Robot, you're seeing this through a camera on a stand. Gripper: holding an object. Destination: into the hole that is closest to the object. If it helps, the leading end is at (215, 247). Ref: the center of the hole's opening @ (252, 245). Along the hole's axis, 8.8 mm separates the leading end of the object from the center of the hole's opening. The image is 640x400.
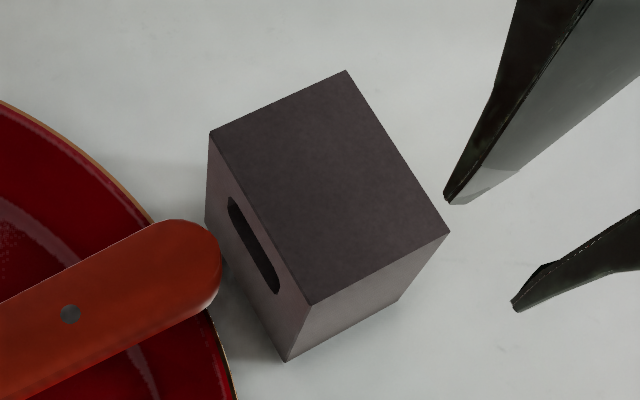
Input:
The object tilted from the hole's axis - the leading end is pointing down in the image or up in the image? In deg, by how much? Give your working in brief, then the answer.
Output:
Leading end at (215, 247)
50 mm back along its center line: (47, 333)
If it were straight, that would be at (46, 331)
The difference has a component of 1.9 px down in the image
At about 3.81 px/mm, that's 1.9 / 3.81 = 0.5 mm
Its back end leans asin(0.5 / 50) = 1° that way, so its leading end points up in the image
Final answer: up, 1 degree
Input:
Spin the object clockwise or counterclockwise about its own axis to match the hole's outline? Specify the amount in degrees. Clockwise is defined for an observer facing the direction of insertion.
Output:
counterclockwise, 2 degrees
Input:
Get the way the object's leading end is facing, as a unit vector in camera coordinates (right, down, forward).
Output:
[0.85, -0.44, 0.30]
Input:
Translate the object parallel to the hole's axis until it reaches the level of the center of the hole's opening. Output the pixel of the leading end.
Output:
(243, 234)
